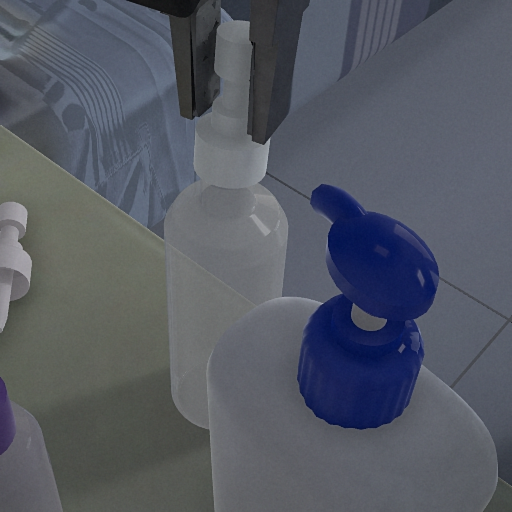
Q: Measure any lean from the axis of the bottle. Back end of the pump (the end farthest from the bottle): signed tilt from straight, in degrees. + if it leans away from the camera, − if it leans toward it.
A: 8°
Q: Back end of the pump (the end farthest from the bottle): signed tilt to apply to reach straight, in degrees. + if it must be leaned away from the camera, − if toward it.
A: -8°
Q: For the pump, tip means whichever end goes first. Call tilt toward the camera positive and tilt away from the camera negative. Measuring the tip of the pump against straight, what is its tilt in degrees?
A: +8°
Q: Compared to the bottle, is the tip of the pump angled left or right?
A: Left.
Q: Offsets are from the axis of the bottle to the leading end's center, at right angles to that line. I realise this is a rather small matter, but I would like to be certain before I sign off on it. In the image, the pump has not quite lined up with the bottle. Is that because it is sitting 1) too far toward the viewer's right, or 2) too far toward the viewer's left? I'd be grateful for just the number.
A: 1
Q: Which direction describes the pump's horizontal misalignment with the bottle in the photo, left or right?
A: Right
